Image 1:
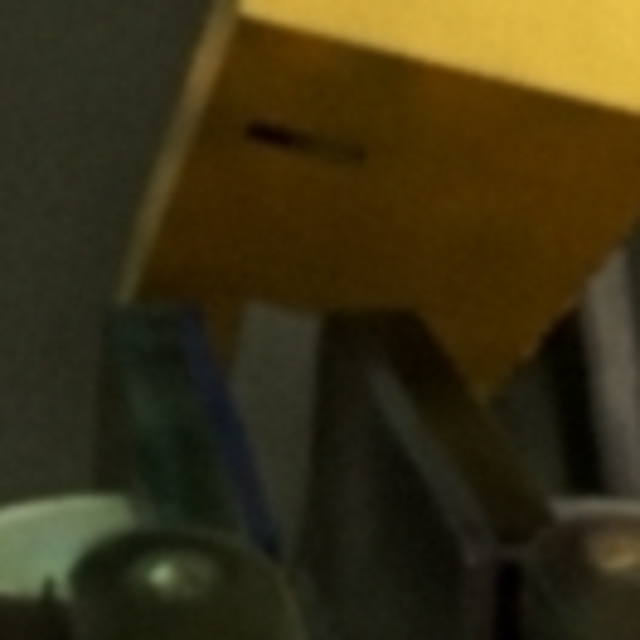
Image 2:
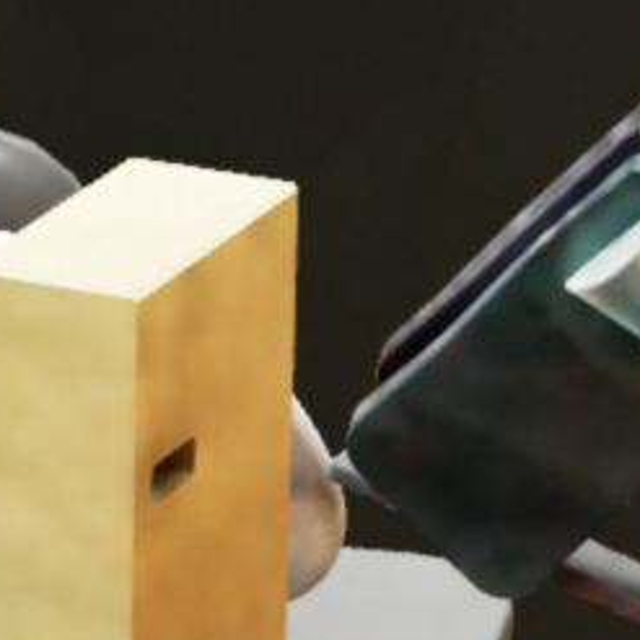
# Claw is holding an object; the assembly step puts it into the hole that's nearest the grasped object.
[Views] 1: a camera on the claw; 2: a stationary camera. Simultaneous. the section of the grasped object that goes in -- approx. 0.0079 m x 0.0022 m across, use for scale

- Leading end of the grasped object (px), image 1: (293, 310)
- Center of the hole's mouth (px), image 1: (304, 143)
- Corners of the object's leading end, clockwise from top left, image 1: (239, 299), (244, 297), (348, 321), (342, 323)
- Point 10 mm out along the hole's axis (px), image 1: (282, 257)
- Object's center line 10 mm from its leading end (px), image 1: (267, 442)
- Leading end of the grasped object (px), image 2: (342, 455)
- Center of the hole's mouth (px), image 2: (173, 471)
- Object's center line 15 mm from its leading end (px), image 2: (496, 526)
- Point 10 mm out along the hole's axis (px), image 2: (277, 489)
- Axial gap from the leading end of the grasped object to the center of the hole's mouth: 15.6 mm
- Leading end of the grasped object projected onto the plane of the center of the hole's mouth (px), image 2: (179, 427)
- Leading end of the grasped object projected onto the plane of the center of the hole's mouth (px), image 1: (327, 127)
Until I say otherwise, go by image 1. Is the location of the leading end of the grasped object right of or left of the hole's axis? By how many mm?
1.5 mm right
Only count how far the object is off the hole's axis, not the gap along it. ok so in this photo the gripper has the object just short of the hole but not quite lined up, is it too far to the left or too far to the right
too far to the right
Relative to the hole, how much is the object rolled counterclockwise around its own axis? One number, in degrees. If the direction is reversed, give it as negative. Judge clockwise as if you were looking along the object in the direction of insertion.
-2.2
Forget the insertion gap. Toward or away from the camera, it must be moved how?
Away from the camera
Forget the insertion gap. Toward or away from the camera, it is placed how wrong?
Too much toward the camera
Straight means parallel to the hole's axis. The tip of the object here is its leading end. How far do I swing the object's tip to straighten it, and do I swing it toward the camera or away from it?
16.4°, away from the camera
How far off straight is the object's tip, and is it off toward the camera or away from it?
16.4°, toward the camera
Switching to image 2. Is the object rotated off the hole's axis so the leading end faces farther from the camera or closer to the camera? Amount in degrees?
7.6 deg closer
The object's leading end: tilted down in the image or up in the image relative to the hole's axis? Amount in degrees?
14.6 deg up
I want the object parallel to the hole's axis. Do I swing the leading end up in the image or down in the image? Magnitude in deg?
14.6 deg down
